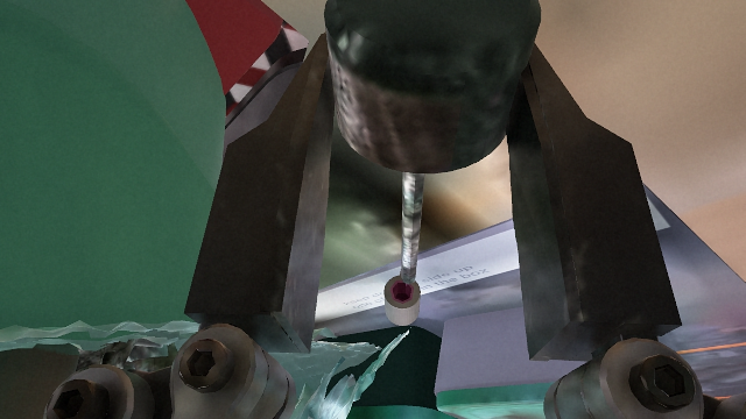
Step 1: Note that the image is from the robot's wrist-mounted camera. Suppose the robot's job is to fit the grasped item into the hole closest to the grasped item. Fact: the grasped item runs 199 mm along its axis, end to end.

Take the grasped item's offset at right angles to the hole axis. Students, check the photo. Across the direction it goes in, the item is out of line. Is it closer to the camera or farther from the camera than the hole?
Farther
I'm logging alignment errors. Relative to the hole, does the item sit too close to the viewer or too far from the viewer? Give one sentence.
It sits too far from the viewer.
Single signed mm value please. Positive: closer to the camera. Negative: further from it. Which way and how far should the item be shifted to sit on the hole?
1.6
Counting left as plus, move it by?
2.7 mm
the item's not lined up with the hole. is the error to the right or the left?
to the right
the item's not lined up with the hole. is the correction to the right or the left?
to the left
